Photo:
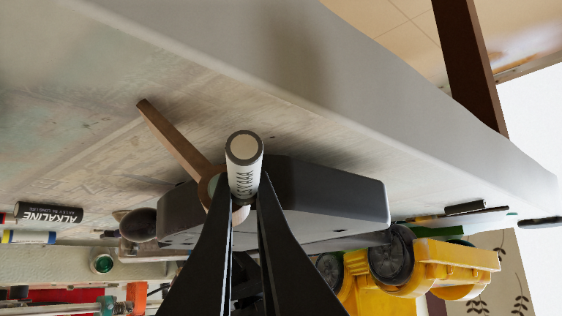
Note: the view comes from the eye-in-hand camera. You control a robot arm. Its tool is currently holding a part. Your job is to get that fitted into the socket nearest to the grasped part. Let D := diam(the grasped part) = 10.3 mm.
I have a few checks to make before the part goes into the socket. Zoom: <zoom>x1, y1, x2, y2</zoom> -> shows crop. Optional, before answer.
<zoom>180, 120, 310, 250</zoom>
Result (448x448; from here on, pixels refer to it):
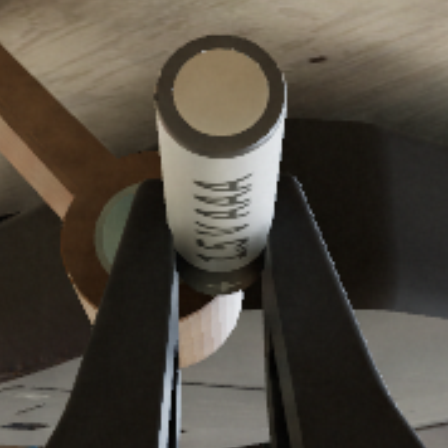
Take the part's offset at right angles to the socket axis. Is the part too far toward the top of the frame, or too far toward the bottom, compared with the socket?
Too far toward the bottom
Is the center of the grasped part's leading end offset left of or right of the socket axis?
right
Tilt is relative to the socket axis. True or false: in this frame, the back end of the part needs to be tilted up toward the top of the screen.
False
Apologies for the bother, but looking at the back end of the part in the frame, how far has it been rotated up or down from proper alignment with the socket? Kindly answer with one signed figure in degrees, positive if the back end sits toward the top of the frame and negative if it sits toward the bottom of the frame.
+3°
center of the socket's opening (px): [152, 235]
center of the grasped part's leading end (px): [219, 254]
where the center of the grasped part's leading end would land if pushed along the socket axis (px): [220, 283]
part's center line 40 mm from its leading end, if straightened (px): [214, 133]
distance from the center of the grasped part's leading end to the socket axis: 10 mm
